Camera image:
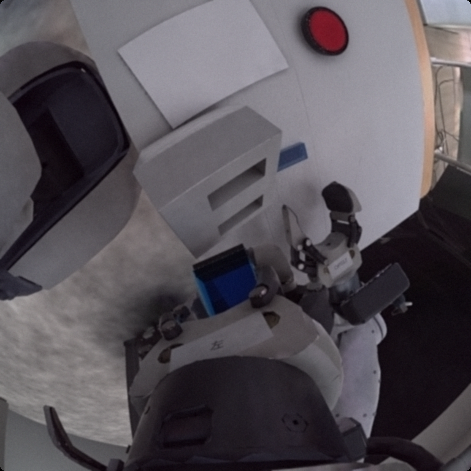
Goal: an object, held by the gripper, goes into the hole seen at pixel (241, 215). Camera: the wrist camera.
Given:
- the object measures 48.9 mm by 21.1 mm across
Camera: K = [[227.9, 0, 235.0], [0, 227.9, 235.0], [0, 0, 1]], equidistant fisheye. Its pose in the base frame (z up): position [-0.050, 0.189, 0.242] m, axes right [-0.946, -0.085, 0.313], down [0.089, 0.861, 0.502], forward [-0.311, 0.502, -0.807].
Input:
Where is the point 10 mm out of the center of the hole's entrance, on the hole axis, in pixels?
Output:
[248, 223]
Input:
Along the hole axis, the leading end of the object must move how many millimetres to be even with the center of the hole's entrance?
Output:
17.6 mm
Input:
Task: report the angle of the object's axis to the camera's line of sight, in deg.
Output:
62°
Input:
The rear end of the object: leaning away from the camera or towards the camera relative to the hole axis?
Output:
towards
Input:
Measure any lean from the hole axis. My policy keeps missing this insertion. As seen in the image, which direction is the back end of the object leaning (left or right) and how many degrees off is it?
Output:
Left, 14 degrees
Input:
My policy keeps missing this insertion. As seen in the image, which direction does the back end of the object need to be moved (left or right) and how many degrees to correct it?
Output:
Right, 14 degrees
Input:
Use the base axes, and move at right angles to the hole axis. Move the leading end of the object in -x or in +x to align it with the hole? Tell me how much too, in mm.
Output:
-x, 30.9 mm
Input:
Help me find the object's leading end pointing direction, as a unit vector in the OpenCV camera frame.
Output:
[-0.34, -0.78, 0.52]
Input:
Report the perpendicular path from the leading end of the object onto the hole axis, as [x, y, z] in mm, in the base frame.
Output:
[-30.9, -22.8, -4.1]
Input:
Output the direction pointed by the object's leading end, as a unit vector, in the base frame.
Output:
[0.09, -0.38, -0.92]
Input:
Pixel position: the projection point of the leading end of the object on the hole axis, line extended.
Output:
[254, 229]
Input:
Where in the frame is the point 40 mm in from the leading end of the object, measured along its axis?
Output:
[235, 299]
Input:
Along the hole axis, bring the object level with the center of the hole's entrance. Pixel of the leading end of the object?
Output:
[208, 242]
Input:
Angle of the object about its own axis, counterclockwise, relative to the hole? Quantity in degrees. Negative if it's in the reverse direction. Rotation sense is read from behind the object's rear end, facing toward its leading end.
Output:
4
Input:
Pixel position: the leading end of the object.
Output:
[219, 257]
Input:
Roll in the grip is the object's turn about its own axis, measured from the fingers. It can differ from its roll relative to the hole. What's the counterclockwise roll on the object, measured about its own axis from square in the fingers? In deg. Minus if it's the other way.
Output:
-1
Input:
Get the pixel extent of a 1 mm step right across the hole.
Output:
1.1
